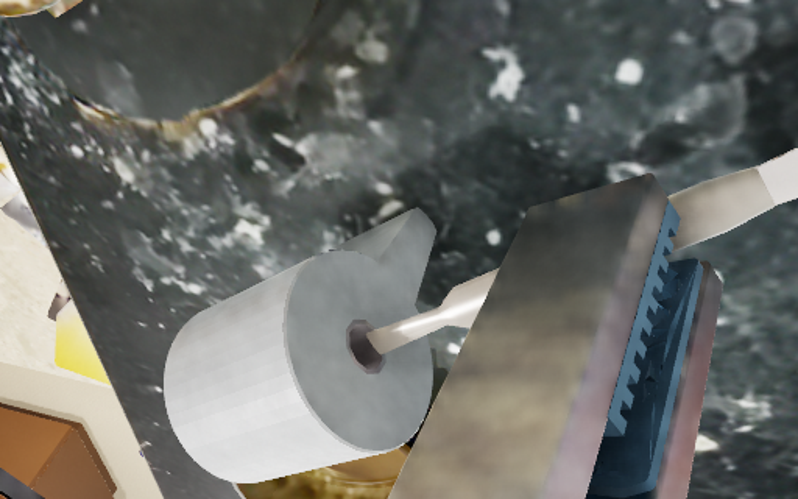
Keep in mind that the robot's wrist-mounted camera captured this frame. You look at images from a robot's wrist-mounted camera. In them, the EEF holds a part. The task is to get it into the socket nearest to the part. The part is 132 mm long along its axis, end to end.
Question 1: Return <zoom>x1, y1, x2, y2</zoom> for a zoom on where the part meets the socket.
<zoom>310, 290, 480, 460</zoom>
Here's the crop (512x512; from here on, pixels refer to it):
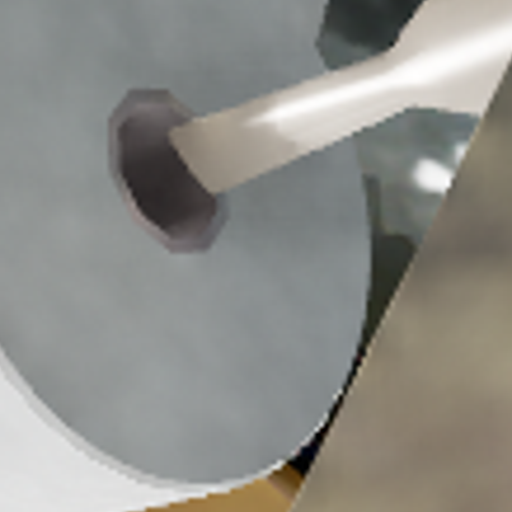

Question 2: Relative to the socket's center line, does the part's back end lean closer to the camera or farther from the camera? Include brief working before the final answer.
If it were straight, the part would be seen about 49° from end-on
It's seen about 55° from end-on
Its back end leans 55 - 49 = 6° farther from the camera, so its leading end points closer to the camera
Answer: farther

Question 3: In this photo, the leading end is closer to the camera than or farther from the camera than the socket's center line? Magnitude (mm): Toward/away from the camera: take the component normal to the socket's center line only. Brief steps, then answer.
Leading end at (191, 162), socket at (169, 169)
Gap along the axis ≈ 3.5 mm
Pushed straight in, it lands at (156, 175)
Its miss has a component of 14.5 px closer to the camera
Scale that way ≈ 9.46 px/mm
Offset = 14.5 / 9.46 = 1.5 mm
Answer: closer, 1.5 mm

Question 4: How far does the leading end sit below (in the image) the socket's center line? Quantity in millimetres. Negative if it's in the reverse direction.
0.1

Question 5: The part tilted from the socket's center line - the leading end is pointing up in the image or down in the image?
down

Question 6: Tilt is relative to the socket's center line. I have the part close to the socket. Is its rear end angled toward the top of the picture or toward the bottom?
Top
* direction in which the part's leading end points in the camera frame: [-0.78, 0.37, 0.51]
